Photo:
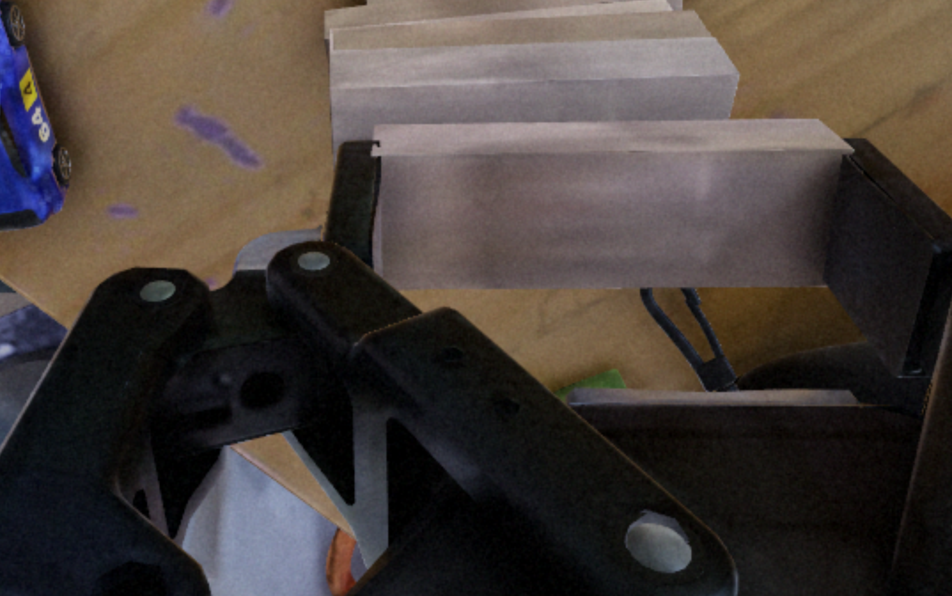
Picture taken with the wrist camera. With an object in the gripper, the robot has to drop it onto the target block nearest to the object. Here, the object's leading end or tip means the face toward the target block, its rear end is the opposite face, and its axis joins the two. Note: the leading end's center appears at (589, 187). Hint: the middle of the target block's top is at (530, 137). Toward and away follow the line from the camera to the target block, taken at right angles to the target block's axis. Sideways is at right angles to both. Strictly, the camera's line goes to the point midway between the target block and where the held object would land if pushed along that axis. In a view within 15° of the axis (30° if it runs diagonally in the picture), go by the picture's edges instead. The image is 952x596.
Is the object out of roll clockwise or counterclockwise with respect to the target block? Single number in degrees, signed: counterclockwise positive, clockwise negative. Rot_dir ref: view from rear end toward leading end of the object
0
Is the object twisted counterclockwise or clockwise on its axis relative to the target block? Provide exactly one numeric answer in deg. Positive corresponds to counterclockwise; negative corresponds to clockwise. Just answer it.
0
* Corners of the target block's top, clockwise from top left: (327, 87), (742, 72), (715, 183), (333, 198)
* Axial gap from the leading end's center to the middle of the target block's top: 16.9 mm
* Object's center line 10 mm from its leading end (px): (600, 210)
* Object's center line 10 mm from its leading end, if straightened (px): (602, 223)
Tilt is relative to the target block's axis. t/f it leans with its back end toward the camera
true
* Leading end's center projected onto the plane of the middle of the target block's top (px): (570, 134)
